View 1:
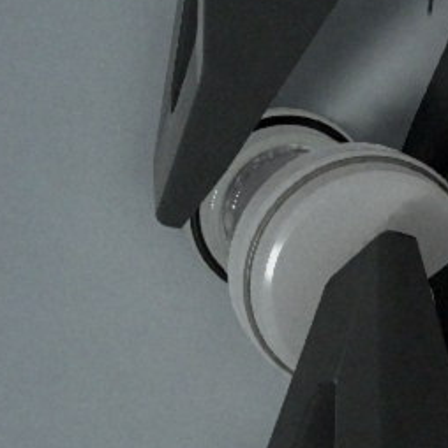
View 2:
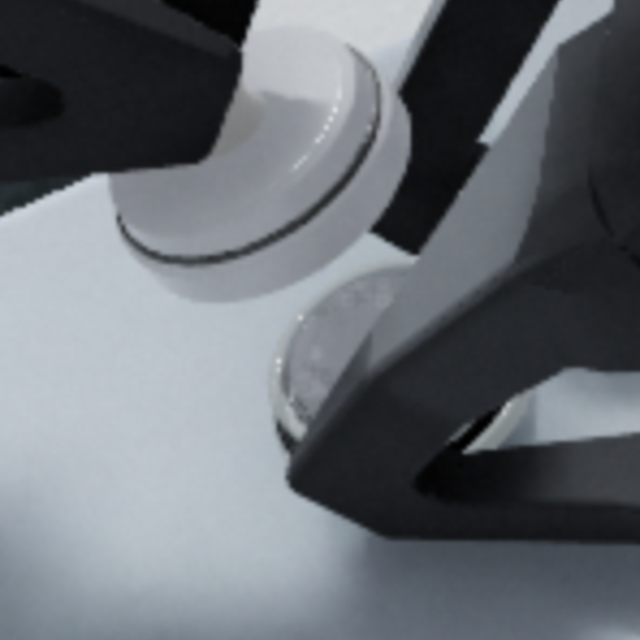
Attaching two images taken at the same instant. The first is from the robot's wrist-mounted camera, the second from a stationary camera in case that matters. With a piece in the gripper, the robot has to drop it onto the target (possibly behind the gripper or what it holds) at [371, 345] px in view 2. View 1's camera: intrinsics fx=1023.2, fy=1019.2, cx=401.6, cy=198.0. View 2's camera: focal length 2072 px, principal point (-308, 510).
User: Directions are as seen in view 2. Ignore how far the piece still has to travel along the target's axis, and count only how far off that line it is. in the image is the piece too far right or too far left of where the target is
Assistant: too far right
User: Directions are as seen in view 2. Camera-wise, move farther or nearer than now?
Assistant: Nearer
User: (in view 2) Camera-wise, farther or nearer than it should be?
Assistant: Farther
